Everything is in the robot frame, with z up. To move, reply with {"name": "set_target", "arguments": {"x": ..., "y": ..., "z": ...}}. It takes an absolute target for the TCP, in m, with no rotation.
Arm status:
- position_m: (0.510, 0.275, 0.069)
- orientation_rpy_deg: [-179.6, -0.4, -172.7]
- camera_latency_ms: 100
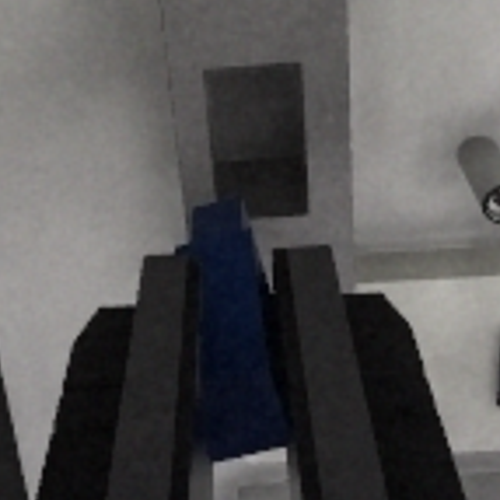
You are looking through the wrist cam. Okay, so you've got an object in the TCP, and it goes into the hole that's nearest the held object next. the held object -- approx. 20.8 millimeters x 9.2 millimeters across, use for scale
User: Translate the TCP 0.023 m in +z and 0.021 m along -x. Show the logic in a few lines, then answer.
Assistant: Now at (0.510, 0.275, 0.069)
Move by (-0.021, 0.000, 0.023)
x: 0.510 - 0.021 = 0.489
y: 0.275 + 0.000 = 0.275
z: 0.069 + 0.023 = 0.092
Answer: {"name": "set_target", "arguments": {"x": 0.489, "y": 0.275, "z": 0.092}}
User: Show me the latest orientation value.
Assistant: [-179.6, -0.4, -172.7]
